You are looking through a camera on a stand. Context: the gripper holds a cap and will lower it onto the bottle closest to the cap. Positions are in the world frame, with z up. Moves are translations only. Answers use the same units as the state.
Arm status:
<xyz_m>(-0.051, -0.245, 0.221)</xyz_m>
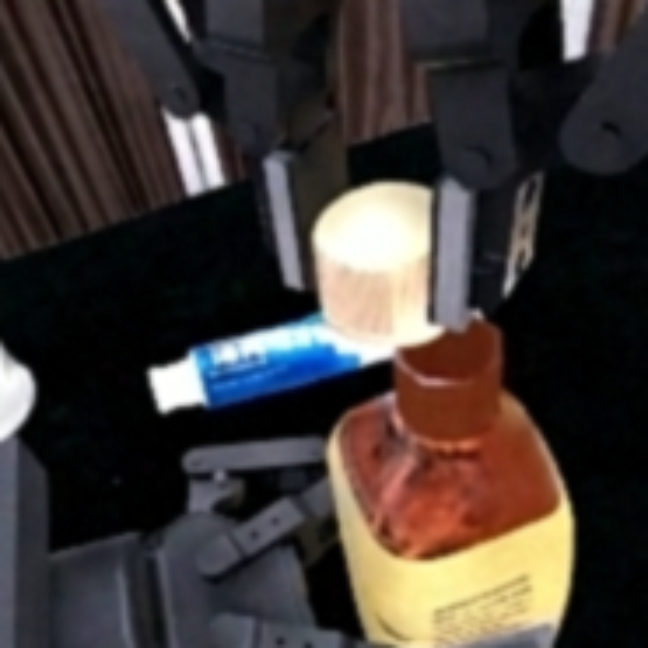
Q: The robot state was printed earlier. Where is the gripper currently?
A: (-0.051, -0.245, 0.221)

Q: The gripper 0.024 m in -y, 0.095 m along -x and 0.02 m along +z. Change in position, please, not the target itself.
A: (-0.095, -0.024, 0.020)

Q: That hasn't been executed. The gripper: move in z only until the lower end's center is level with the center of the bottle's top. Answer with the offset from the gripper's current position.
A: (0.000, 0.000, -0.004)
